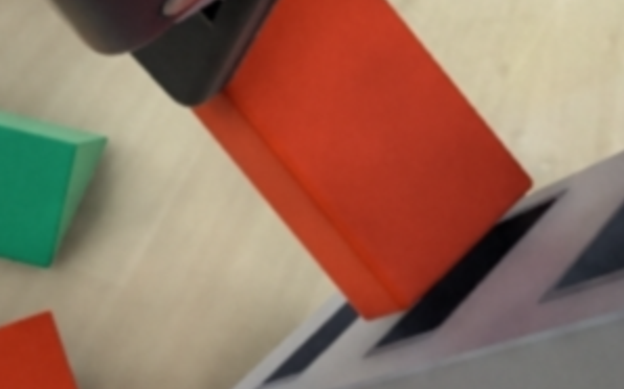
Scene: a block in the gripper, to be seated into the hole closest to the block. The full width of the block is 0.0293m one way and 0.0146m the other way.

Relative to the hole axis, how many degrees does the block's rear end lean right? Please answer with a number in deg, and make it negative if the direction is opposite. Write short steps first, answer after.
Leading end at [452, 254]
30 mm back along its center line: [322, 94]
If it were straight, that would be at [326, 90]
The difference has a component of 6.0 px left
At about 6.92 px/mm, that's 6.0 / 6.92 = 0.9 mm
Its rear end leans asin(0.9 / 30) = 2° that way, so its leading end points right
Answer: -2

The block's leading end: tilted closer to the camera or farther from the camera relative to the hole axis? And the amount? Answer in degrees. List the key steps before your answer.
If it were straight, the block would be seen about 79° from end-on
It's seen about 80° from end-on
Its rear end leans 80 - 79 = 1° farther from the camera, so its leading end points closer to the camera
Answer: 1 degree closer

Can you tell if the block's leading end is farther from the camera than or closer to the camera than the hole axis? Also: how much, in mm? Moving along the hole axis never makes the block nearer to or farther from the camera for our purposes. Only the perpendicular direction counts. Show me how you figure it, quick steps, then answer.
Leading end at [452, 254], hole at [467, 271]
Gap along the axis ≈ 3.4 mm
Pushed straight in, it lands at [466, 272]
Its miss has a component of 0.0 px closer to the camera
Scale that way ≈ 1.48 px/mm
Offset = 0.0 / 1.48 = 0.0 mm
Answer: 0.0 mm

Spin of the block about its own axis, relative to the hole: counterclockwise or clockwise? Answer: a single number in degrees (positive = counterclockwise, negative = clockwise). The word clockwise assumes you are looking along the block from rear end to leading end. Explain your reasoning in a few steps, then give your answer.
Across its leading end, its midline runs from [385, 319] to [512, 194]
Matched to the hole, that would run from [392, 316] to [505, 198]
So it's rolled about 8° clockwise
Answer: -8

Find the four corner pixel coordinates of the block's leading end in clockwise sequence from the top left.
[365, 325], [489, 205], [538, 183], [408, 313]

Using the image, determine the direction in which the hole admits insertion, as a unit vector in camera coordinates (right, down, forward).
[0.61, 0.79, 0.06]

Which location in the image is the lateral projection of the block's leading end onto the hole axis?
[453, 253]
